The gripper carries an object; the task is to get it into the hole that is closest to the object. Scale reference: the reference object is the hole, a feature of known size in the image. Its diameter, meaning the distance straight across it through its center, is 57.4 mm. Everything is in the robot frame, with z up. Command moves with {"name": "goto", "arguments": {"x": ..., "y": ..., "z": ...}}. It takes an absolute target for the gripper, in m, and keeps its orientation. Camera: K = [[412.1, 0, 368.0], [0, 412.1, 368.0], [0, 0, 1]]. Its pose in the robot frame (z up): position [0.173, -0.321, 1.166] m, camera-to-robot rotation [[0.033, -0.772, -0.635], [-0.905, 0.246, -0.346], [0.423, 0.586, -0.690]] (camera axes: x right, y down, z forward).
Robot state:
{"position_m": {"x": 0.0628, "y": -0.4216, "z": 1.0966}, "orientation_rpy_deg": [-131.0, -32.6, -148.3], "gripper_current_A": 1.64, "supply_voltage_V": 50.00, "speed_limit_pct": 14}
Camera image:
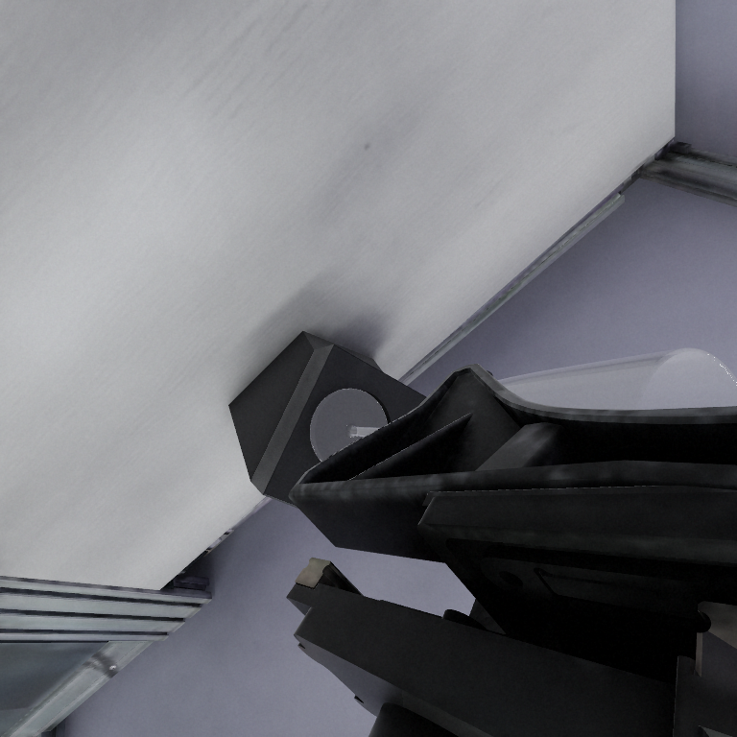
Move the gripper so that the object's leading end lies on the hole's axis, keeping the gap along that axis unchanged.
{"name": "goto", "arguments": {"x": 0.0609, "y": -0.4264, "z": 1.0976}}
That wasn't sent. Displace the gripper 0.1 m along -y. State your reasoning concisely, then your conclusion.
Now at {"x": 0.0628, "y": -0.4216, "z": 1.0966}
Move by {"x": 0.0000, "y": -0.1000, "z": 0.0000}
x: 0.0628 + 0.0000 = 0.0628
y: -0.4216 - 0.1000 = -0.5216
z: 1.0966 + 0.0000 = 1.0966
Answer: {"name": "goto", "arguments": {"x": 0.0628, "y": -0.5216, "z": 1.0966}}
